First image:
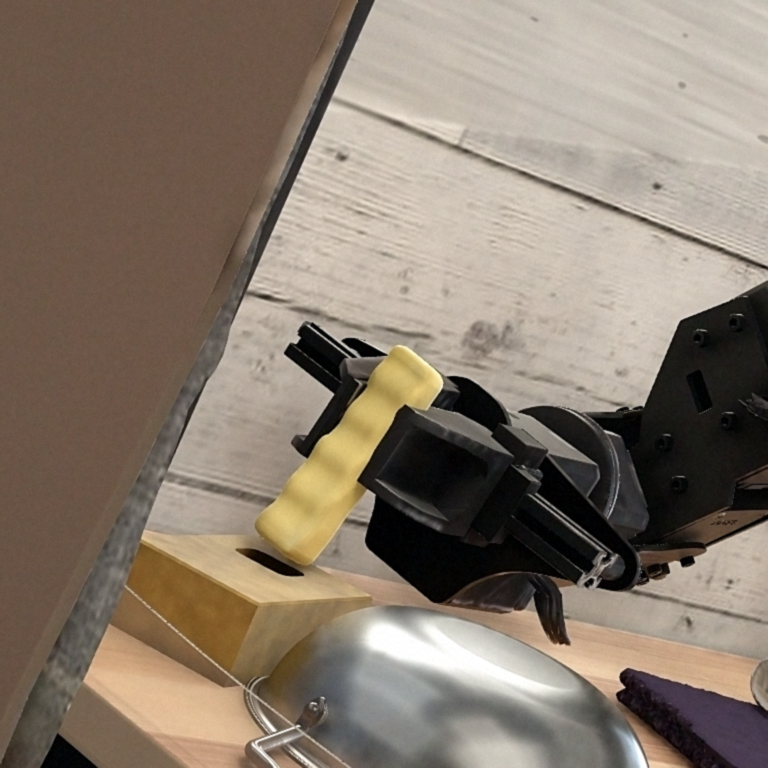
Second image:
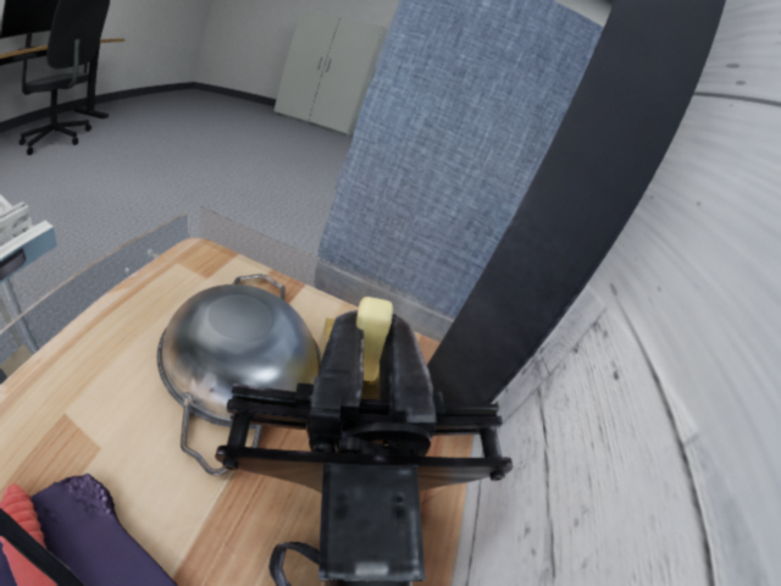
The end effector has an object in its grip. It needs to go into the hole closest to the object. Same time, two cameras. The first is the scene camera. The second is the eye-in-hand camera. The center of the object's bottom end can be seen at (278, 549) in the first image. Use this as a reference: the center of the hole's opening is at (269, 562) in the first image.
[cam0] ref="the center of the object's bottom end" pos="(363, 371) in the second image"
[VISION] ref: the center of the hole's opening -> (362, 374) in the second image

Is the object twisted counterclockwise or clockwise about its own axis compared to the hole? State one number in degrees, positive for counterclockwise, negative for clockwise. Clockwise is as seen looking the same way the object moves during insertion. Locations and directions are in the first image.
-10

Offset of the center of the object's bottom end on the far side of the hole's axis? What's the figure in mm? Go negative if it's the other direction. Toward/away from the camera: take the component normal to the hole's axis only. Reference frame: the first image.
+0.7

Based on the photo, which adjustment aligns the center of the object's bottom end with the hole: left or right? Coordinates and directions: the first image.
left

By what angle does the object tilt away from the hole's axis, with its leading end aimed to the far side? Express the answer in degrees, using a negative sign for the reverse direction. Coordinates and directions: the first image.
-6

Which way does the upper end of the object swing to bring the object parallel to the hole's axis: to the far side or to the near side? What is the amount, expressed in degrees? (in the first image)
near side, 6 deg

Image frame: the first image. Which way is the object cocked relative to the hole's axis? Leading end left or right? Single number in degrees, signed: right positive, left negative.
-14

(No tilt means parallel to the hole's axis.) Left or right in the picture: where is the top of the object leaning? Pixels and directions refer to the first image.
Right
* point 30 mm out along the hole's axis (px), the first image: (320, 443)
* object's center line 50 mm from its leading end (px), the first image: (410, 375)
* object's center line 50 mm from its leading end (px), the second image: (375, 313)
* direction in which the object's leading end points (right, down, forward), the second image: [-0.16, 0.64, 0.75]
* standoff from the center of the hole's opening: 3.5 mm
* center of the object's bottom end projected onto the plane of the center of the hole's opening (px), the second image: (362, 375)
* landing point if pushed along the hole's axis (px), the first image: (272, 562)

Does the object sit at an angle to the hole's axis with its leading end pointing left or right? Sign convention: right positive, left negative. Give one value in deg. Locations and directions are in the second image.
+6

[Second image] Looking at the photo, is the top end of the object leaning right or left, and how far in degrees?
Left, 6°
